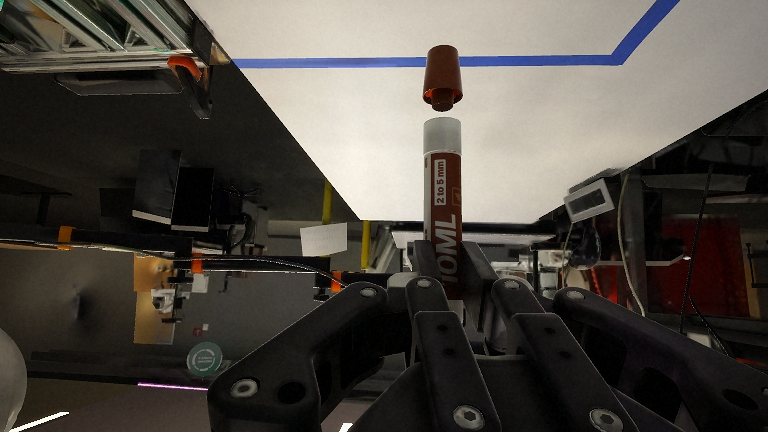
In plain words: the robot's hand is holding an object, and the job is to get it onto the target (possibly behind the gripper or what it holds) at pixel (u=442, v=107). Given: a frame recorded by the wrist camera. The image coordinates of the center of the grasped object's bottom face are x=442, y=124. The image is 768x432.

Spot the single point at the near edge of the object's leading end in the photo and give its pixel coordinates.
x=442, y=116
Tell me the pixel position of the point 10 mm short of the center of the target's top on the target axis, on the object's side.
x=442, y=127
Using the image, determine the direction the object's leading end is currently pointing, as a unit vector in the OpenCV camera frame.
[0.02, -0.99, 0.17]
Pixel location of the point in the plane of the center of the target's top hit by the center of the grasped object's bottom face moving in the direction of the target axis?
x=442, y=111
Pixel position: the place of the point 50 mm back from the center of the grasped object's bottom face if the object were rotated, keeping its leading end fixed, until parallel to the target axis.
x=441, y=228
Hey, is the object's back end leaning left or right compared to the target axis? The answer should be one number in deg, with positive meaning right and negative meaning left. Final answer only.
0
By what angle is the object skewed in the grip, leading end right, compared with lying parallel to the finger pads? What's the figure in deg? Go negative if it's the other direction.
0
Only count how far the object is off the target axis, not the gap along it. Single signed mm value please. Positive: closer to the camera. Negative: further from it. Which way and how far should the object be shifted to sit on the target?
3.3
